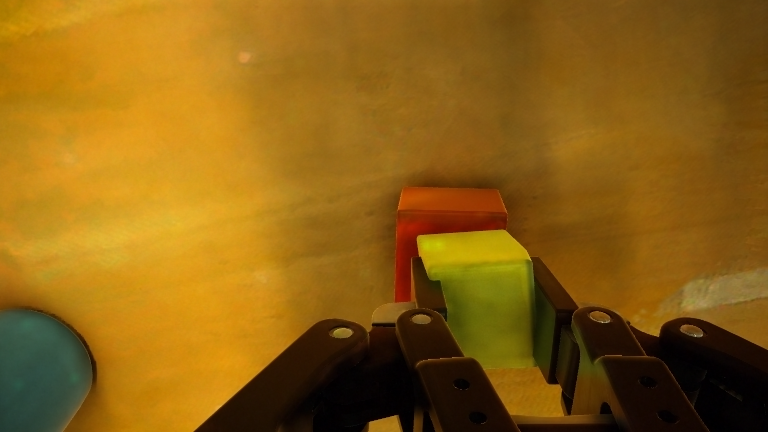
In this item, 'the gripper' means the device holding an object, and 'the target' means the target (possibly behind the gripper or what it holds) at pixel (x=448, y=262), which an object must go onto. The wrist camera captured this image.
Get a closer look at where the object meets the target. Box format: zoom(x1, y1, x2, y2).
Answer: zoom(250, 130, 540, 420)
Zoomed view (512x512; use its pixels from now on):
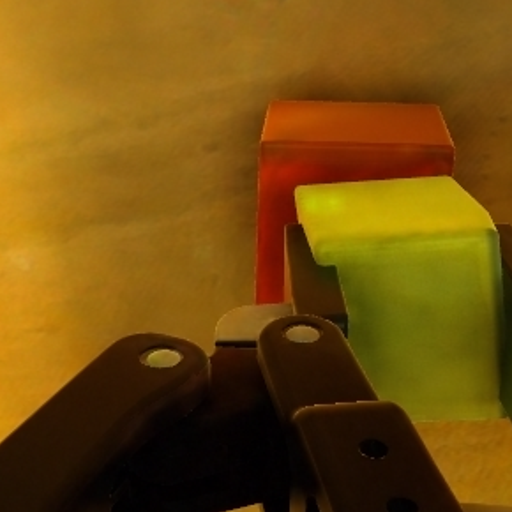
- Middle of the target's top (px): (351, 234)
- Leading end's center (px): (381, 259)
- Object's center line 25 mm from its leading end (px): (392, 323)
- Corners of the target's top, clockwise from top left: (256, 140), (457, 146), (441, 323), (253, 315)
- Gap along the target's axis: 3.3 mm
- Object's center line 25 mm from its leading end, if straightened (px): (392, 326)
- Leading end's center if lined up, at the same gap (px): (352, 241)
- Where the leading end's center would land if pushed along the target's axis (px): (379, 251)
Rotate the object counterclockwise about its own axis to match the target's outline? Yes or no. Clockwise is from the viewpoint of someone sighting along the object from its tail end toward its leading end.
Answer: No
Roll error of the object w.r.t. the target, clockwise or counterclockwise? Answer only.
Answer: Counterclockwise
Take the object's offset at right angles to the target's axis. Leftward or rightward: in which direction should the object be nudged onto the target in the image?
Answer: Leftward
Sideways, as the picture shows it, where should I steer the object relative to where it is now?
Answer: Further left
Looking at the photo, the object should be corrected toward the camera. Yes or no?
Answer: Yes
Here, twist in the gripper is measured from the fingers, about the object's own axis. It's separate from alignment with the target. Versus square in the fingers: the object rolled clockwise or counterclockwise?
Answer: Counterclockwise
